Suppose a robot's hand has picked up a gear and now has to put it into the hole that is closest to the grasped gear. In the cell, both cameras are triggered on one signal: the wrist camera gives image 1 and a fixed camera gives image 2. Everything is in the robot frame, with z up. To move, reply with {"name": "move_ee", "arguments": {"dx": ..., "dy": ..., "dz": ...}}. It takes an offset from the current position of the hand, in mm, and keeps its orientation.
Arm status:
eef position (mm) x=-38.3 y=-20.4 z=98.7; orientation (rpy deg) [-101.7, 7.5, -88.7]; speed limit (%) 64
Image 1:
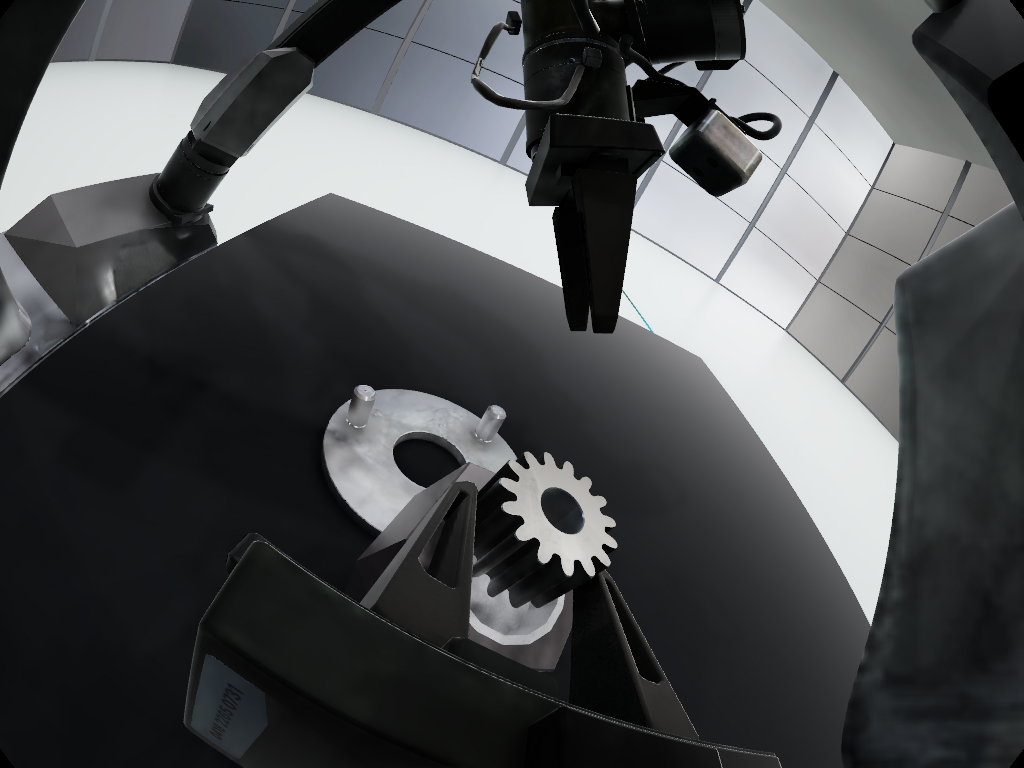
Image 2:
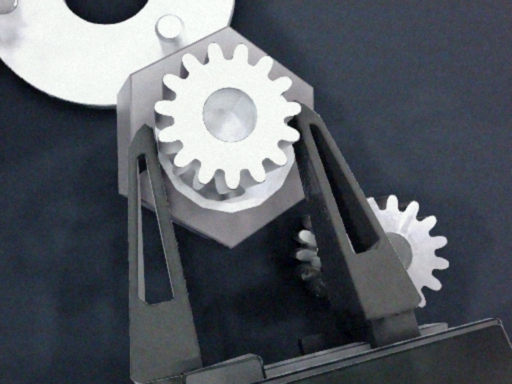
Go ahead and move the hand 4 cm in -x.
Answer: {"name": "move_ee", "arguments": {"dx": -40.0, "dy": 0.0, "dz": 0.0}}
